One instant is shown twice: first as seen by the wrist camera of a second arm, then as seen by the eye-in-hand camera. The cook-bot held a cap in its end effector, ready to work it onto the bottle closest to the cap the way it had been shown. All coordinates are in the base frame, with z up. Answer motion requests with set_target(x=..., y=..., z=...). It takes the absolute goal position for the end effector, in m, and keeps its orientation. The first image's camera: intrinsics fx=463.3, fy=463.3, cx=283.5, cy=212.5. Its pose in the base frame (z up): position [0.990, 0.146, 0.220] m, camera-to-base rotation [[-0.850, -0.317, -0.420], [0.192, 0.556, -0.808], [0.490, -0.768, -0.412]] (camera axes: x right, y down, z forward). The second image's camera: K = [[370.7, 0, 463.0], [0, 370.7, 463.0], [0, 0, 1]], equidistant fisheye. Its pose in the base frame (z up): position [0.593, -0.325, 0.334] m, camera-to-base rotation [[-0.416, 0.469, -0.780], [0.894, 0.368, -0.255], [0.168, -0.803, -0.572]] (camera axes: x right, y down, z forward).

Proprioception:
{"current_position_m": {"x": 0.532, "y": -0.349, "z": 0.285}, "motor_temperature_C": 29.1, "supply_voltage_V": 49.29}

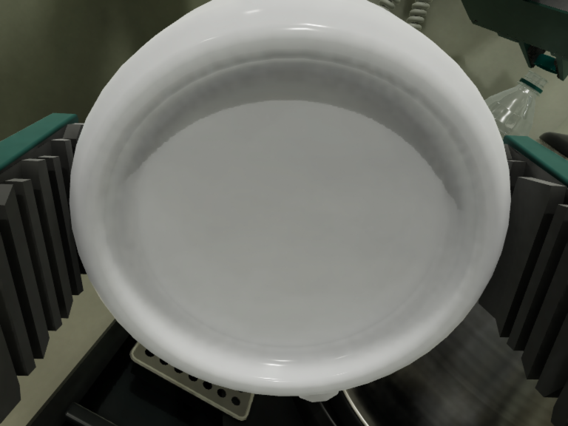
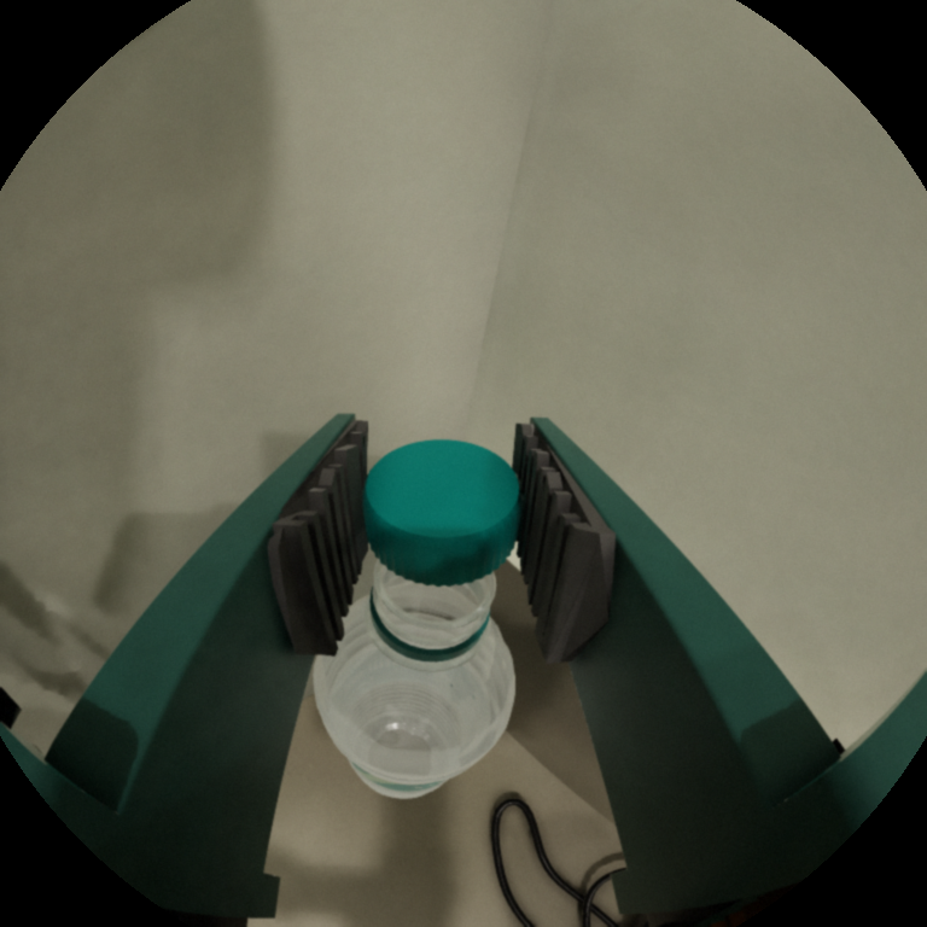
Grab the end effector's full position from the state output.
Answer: {"x": 0.532, "y": -0.349, "z": 0.285}

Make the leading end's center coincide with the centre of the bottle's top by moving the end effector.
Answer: set_target(x=0.536, y=-0.347, z=0.274)
